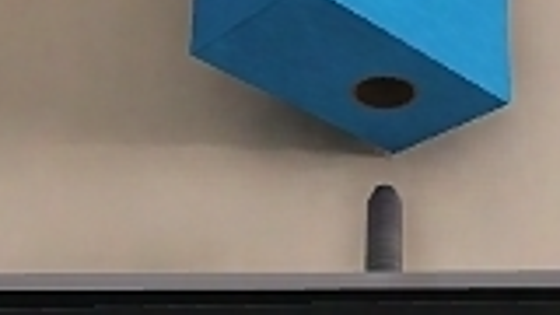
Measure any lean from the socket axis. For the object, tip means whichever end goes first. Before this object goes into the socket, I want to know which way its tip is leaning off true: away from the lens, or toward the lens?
Away from the lens
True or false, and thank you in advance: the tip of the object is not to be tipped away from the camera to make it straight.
True
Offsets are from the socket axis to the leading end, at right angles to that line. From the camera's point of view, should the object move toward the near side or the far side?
Toward the near side.
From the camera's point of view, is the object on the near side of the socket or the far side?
The far side.
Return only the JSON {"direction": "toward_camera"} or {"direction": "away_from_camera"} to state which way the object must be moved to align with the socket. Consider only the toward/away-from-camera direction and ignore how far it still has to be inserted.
{"direction": "toward_camera"}
